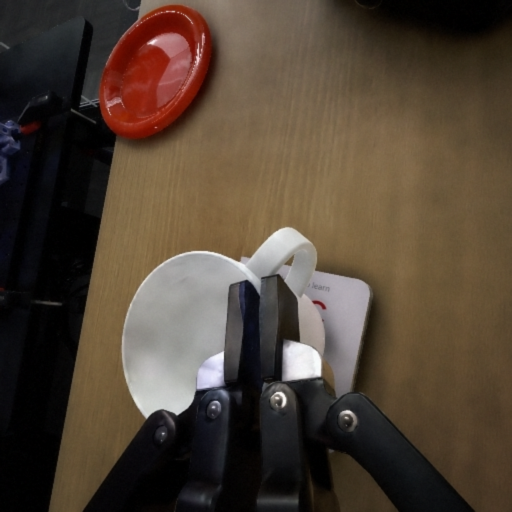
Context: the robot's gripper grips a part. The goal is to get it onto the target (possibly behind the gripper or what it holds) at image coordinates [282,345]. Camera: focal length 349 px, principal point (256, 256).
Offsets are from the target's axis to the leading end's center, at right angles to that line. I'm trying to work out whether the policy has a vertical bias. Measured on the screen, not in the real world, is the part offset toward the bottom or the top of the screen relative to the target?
Top
